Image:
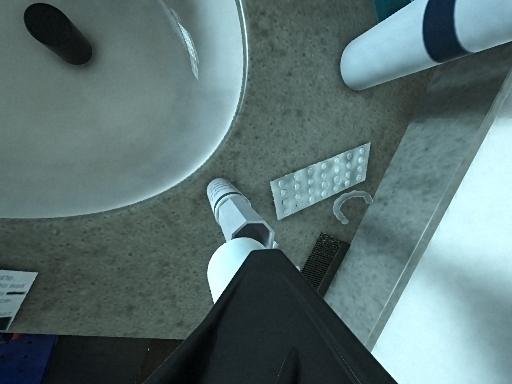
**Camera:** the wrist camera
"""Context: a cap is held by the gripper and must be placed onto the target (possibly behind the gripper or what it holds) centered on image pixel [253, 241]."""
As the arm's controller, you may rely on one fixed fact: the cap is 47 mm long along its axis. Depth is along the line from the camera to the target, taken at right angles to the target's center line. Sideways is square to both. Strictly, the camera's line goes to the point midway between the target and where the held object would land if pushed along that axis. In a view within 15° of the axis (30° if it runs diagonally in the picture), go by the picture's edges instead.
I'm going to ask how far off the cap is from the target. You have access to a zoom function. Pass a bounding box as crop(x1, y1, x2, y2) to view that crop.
crop(170, 220, 290, 340)
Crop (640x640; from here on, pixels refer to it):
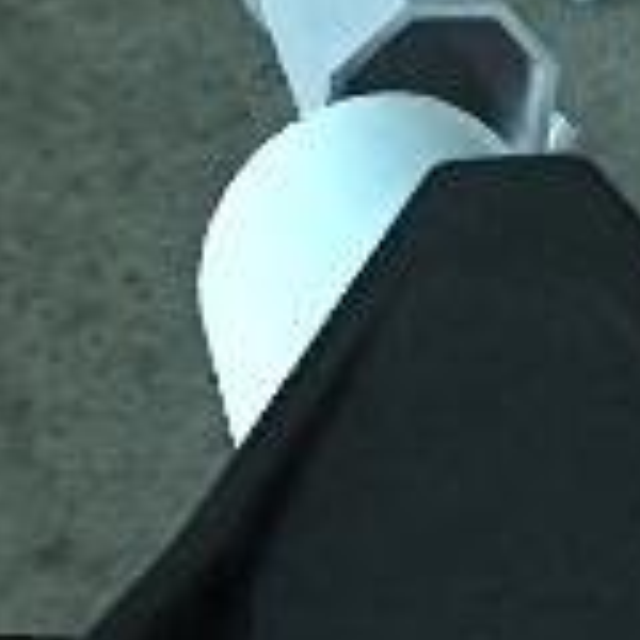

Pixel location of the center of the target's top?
(443, 116)

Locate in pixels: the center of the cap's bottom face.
(362, 237)

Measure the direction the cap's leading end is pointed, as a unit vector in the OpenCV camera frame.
[-0.39, -0.20, 0.90]

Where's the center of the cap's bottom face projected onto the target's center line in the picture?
(458, 138)

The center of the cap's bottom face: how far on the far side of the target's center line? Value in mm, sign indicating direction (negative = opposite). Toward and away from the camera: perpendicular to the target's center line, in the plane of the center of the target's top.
4
